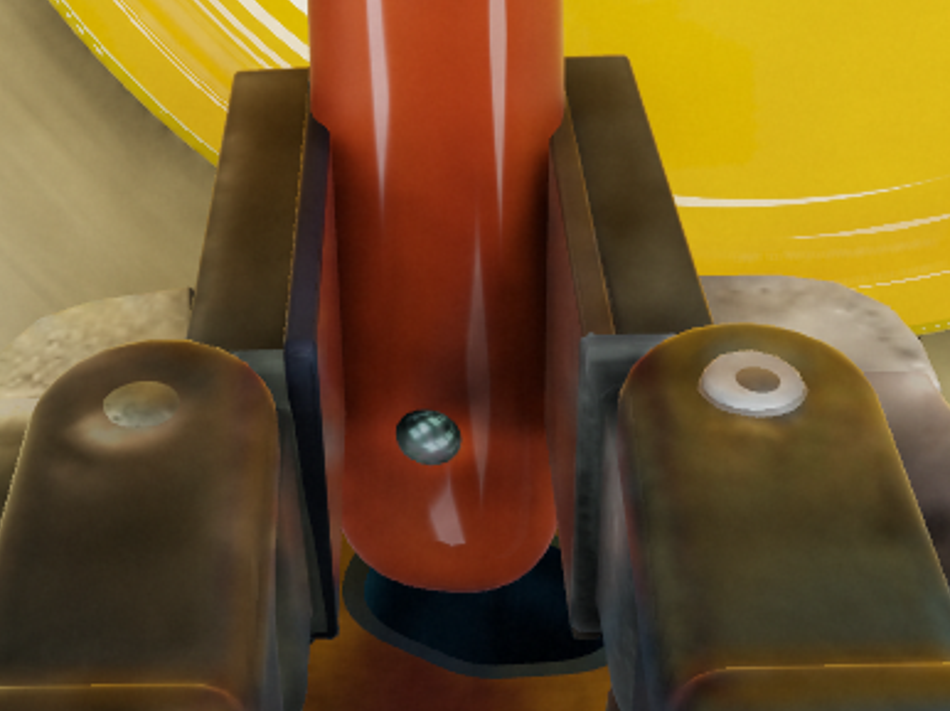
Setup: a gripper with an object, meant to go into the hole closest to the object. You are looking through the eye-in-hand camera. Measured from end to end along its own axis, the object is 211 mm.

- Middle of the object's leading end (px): (449, 573)
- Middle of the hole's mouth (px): (491, 593)
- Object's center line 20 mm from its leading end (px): (442, 351)
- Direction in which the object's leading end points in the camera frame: [0.06, 0.88, 0.47]
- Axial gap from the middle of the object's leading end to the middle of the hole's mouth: 1.7 mm
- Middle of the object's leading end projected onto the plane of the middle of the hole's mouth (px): (448, 591)
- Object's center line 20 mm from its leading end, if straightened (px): (463, 353)
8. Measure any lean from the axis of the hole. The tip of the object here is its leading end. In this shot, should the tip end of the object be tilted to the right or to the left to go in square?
It should be tilted to the left.
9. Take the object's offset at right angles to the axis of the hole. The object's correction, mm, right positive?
3.4 mm
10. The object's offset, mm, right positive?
-3.4 mm
